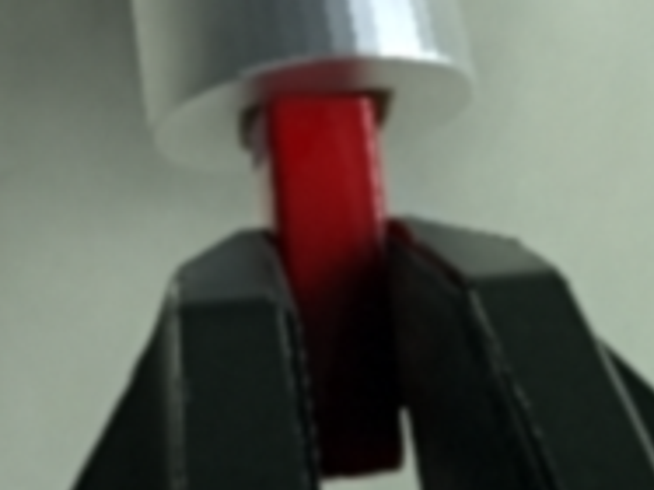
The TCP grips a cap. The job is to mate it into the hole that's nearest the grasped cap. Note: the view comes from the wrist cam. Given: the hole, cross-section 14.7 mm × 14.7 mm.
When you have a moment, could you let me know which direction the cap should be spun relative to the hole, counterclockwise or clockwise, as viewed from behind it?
Counterclockwise

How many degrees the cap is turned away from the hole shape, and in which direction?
10° clockwise

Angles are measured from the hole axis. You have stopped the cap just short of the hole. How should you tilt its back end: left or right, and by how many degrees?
Right, 4°

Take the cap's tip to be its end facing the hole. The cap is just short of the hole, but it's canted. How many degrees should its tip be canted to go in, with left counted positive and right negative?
+4°

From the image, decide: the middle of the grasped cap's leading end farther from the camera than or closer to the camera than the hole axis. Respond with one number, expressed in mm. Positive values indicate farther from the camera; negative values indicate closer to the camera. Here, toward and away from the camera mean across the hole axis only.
-5.0

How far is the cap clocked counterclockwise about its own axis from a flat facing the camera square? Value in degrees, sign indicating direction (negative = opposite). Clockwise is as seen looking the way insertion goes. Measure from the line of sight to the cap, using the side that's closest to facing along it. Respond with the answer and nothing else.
-14

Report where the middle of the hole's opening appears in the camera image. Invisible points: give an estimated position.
[314, 121]

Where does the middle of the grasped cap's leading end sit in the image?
[309, 115]

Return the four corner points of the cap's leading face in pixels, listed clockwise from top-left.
[264, 96], [377, 94], [350, 133], [245, 135]

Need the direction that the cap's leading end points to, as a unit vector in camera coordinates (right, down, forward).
[-0.07, -0.96, 0.27]

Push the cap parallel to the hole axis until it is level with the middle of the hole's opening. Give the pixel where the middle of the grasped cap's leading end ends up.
[307, 105]

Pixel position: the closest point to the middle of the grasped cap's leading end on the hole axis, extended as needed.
[316, 130]
